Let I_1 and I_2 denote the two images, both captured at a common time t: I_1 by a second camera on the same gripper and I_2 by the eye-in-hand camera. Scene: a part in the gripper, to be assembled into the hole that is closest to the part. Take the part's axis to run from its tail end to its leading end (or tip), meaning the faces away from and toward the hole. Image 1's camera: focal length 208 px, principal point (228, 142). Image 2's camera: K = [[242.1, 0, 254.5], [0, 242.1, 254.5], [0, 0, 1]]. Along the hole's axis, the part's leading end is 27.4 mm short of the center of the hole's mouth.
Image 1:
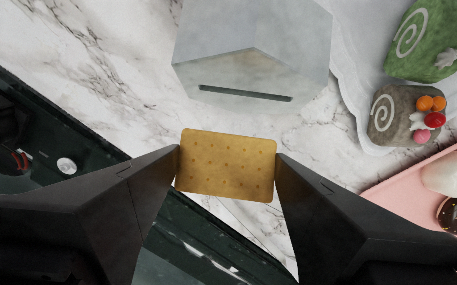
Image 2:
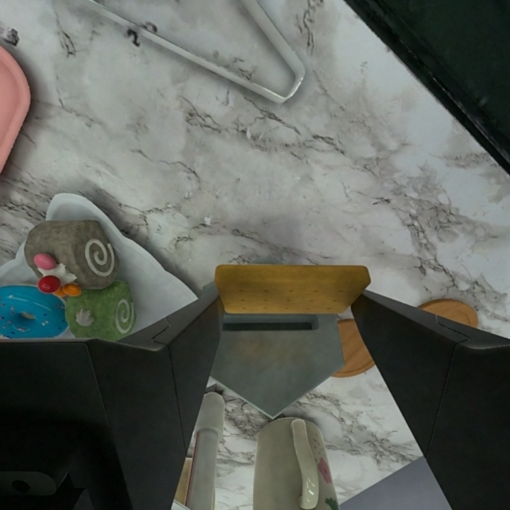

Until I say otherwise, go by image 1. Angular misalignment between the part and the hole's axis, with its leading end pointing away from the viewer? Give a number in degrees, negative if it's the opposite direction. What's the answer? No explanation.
-1
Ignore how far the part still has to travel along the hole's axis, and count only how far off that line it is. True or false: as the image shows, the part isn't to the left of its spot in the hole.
False
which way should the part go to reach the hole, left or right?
right
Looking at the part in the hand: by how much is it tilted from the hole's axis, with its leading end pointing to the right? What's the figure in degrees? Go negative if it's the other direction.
-1
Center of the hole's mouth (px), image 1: (244, 93)
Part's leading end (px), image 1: (229, 134)
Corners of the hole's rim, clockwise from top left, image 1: (197, 84), (294, 97), (289, 102), (199, 90)
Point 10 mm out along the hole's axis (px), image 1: (242, 108)
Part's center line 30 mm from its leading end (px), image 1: (222, 183)
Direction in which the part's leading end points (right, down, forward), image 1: [0.13, -0.98, 0.13]
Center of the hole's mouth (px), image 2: (268, 322)
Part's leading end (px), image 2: (284, 307)
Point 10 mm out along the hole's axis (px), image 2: (269, 317)
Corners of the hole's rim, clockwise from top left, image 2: (218, 315), (317, 314), (319, 330), (217, 331)
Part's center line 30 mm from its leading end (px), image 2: (293, 280)
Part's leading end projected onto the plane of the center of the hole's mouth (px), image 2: (278, 322)
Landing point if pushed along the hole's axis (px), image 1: (235, 92)
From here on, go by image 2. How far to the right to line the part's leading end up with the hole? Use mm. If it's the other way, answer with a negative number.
-5.3
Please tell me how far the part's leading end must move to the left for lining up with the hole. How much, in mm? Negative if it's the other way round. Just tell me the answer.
5.3
